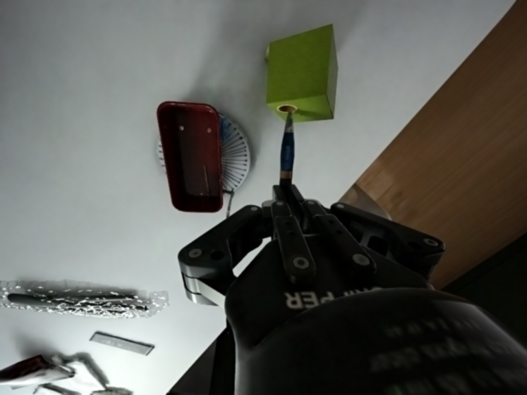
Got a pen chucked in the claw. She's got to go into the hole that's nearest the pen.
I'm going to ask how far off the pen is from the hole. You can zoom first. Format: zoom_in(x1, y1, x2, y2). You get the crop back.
zoom_in(230, 80, 330, 180)
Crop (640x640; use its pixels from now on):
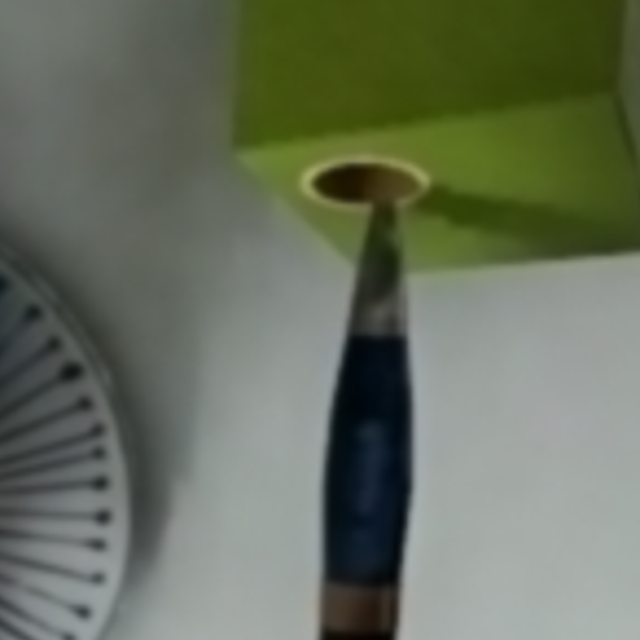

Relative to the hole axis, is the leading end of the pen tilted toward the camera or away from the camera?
toward

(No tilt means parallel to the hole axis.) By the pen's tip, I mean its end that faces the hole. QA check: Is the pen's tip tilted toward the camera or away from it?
The tip is tilted 15° toward the camera.

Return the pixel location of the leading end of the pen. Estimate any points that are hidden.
(385, 200)

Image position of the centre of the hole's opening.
(364, 184)

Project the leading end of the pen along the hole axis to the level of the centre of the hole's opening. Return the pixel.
(386, 183)

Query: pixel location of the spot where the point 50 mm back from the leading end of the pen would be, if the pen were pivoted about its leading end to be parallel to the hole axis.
(358, 627)
